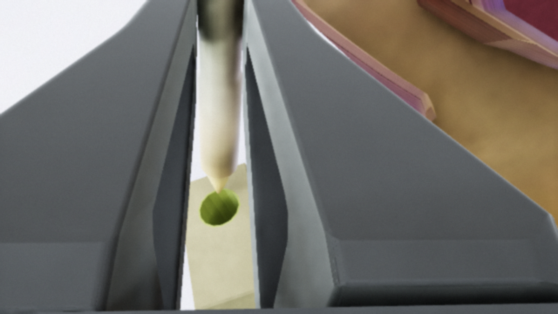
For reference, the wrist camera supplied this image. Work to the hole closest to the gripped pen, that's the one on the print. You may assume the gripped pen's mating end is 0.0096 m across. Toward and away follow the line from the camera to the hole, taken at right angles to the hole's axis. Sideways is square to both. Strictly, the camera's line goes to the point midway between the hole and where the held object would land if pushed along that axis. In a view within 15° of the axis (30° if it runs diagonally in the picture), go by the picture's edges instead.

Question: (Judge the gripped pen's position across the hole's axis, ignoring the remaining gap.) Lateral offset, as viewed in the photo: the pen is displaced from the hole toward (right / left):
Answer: Right
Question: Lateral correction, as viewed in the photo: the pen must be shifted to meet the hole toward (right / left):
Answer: Left
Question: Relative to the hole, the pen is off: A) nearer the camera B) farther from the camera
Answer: B
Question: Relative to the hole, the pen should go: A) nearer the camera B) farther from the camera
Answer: A
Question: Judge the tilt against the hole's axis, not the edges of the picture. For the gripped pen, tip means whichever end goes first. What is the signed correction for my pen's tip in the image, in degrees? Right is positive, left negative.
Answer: 18°
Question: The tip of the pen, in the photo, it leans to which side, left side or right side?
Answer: left
